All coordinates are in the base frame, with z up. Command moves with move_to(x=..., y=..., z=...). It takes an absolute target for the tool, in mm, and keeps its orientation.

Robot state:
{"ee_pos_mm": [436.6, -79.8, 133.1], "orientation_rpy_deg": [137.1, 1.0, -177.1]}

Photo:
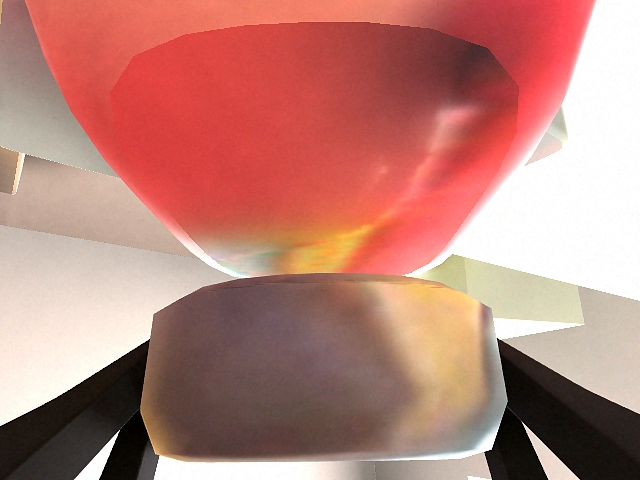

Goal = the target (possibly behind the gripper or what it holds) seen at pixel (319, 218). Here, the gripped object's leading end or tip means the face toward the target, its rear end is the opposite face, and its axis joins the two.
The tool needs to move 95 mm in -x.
move_to(x=341.6, y=-79.8, z=133.1)

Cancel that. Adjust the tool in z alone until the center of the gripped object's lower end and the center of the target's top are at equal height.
move_to(x=436.6, y=-79.8, z=106.1)
